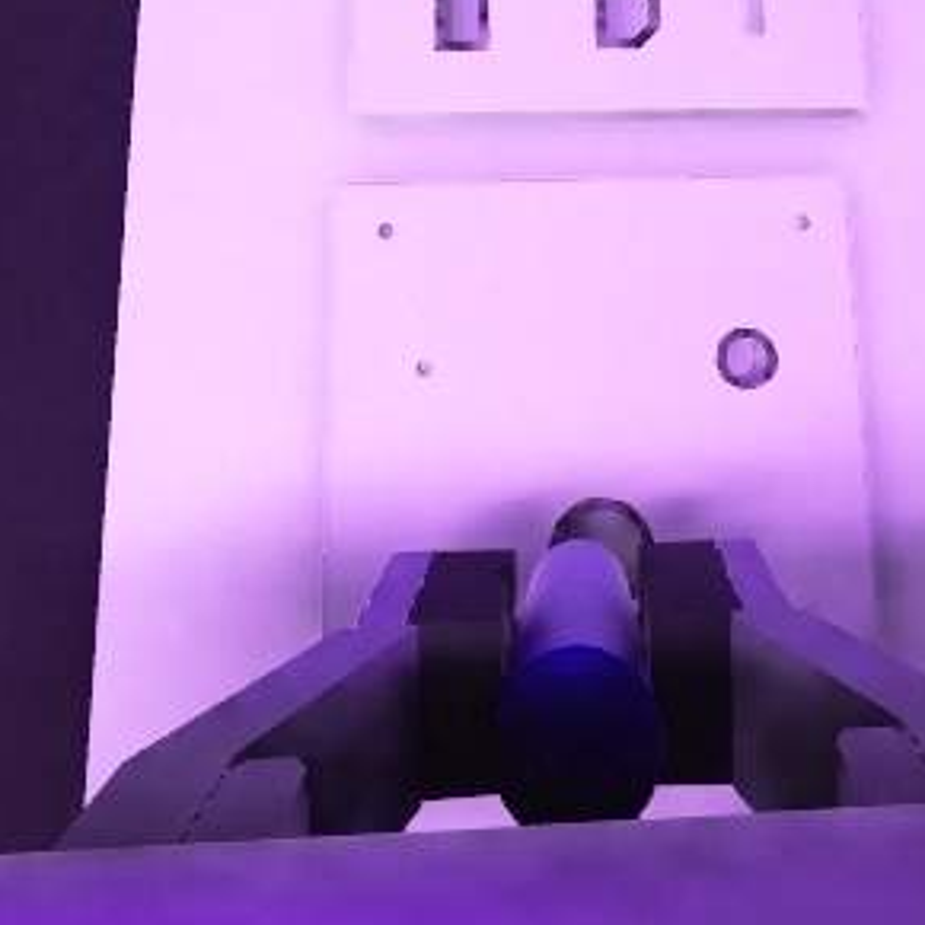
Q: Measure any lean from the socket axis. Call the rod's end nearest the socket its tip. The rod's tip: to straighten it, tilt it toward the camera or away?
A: Toward, by 7.4°.

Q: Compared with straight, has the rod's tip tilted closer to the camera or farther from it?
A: Farther from the camera.

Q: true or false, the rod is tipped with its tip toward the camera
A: false

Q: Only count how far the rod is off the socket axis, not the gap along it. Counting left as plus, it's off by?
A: 4.7 mm

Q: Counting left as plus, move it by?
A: -4.7 mm

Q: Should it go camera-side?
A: No.

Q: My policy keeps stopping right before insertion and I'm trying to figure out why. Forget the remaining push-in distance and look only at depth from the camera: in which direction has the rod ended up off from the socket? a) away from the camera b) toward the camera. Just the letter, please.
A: b
